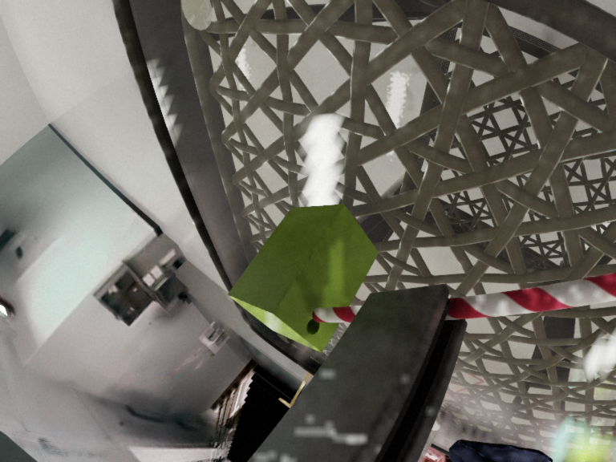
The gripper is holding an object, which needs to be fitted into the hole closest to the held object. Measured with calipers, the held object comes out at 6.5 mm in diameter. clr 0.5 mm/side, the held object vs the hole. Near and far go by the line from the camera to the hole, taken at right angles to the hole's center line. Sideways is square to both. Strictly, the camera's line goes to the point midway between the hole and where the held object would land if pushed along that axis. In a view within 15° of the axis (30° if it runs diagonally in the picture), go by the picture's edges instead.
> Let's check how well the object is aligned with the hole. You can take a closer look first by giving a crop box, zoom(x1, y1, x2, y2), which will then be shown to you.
zoom(270, 260, 370, 360)
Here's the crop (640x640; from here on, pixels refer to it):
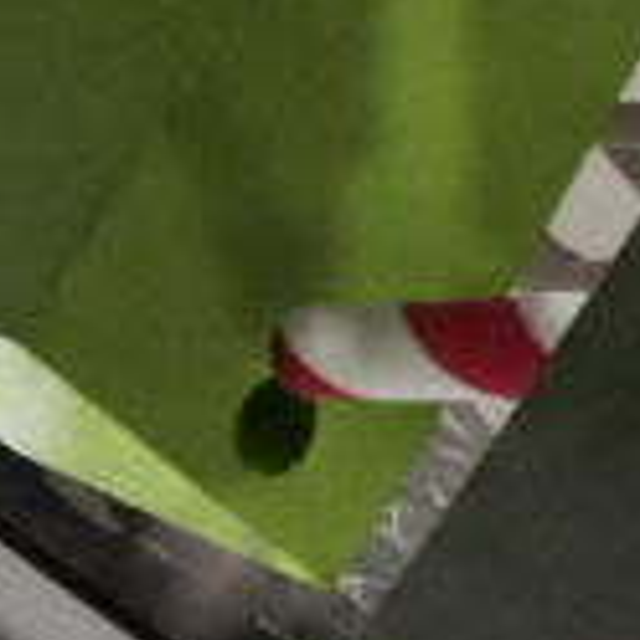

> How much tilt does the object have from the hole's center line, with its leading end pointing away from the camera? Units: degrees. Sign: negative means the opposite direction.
+7.6

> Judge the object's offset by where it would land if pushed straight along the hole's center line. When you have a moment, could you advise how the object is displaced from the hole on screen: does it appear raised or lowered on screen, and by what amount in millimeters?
Raised, 6 mm

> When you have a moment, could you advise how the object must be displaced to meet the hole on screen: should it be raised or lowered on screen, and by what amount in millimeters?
Lowered, 6 mm

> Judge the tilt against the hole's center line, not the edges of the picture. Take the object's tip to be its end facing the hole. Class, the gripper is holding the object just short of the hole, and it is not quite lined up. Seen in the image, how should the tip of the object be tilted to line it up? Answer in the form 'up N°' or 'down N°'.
up 10.9°

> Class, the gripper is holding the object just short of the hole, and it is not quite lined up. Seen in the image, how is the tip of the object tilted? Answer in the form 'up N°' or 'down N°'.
down 10.9°

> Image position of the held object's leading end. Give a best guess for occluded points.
(307, 351)

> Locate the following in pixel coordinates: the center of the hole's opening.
(276, 425)

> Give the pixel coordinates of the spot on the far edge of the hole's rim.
(313, 437)

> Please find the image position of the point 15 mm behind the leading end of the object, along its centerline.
(453, 349)

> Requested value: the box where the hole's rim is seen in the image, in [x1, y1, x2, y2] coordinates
[235, 374, 317, 476]

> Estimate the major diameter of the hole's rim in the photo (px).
106 px

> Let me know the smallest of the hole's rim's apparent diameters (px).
77 px

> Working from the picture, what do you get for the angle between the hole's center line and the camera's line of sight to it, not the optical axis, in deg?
43.8 deg

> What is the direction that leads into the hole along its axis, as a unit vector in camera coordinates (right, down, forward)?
[-0.64, -0.01, 0.77]

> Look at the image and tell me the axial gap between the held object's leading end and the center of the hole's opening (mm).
2 mm

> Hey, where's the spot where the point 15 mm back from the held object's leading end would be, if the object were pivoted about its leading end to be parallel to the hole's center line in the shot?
(463, 399)

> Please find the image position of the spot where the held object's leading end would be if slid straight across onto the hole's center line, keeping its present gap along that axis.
(292, 431)

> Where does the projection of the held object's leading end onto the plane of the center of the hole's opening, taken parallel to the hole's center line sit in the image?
(291, 346)
